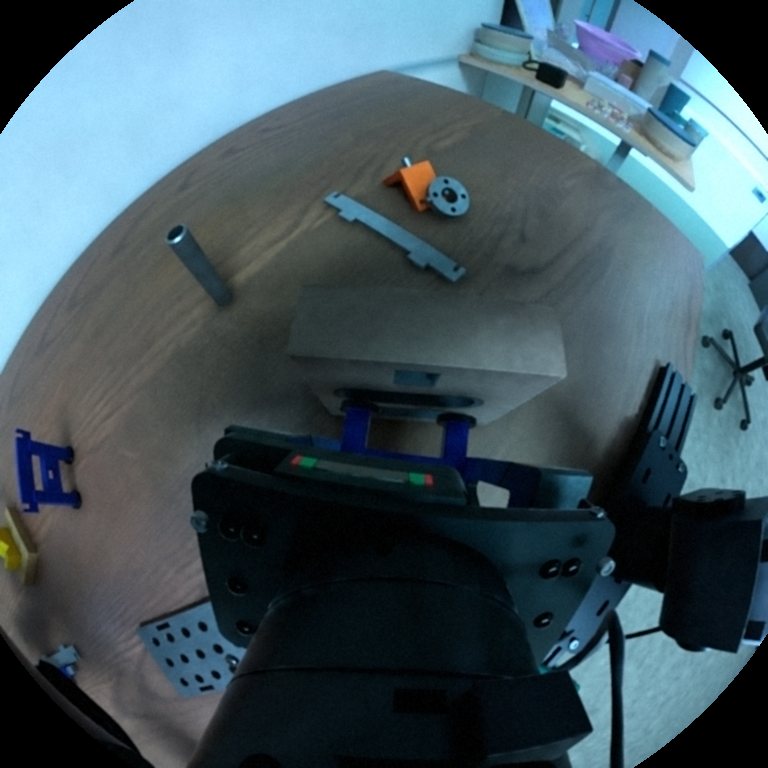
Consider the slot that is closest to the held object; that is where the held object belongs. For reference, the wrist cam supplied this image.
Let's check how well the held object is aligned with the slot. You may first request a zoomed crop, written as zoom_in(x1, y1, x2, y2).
zoom_in(290, 310, 540, 560)
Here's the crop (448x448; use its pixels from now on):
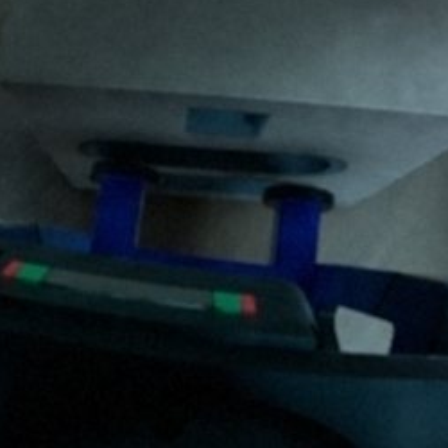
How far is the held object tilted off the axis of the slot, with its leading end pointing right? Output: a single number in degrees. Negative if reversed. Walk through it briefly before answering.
Leading end at x=213, y=182
20 mm back along its center line: x=204, y=249
If it were straight, that would be at x=208, y=249
The difference has a component of 4.3 px left
At about 3.45 px/mm, that's 4.3 / 3.45 = 1.2 mm
Its rear end leans asin(1.2 / 20) = 3° that way, so its leading end points right
So: 3
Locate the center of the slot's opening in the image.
x=213, y=159
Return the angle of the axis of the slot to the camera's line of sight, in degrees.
75°
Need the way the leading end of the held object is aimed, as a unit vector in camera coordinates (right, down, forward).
[0.14, -0.95, 0.29]
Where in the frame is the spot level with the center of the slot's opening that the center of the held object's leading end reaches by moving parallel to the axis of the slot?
x=214, y=149
